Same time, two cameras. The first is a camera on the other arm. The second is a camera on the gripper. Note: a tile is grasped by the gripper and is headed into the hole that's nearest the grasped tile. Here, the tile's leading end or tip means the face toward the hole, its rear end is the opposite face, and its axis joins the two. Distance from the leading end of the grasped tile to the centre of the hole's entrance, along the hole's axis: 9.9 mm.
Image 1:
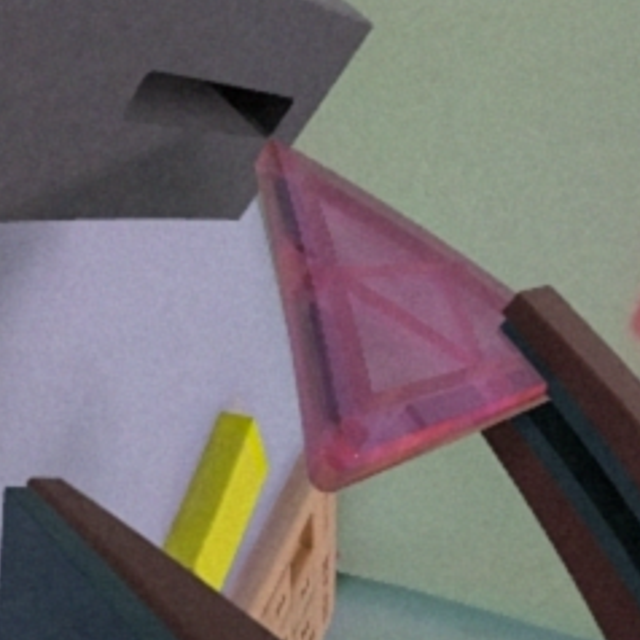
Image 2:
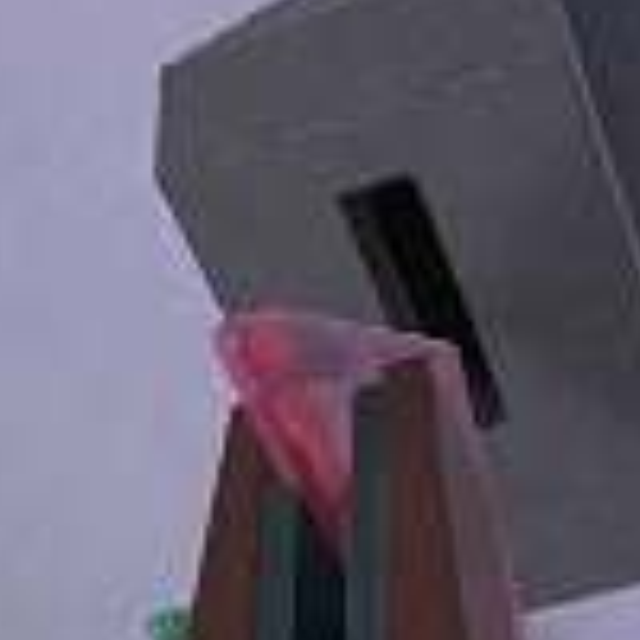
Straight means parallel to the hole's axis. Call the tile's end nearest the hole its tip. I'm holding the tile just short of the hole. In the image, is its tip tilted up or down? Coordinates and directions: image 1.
Down
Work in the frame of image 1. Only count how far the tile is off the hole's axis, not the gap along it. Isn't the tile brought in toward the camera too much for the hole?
No
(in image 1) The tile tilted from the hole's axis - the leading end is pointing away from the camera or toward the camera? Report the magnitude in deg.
away, 1 deg
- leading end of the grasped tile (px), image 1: [263, 151]
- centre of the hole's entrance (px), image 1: [215, 107]
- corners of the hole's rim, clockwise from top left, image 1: [148, 69], [296, 98], [268, 139], [118, 121]
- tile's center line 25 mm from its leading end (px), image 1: [378, 262]
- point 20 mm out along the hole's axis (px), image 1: [301, 193]
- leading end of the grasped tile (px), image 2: [431, 352]
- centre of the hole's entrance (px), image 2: [427, 313]
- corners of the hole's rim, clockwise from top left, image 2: [334, 195], [412, 170], [512, 421], [439, 441]
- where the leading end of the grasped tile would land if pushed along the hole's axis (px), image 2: [425, 298]
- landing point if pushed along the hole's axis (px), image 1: [222, 111]
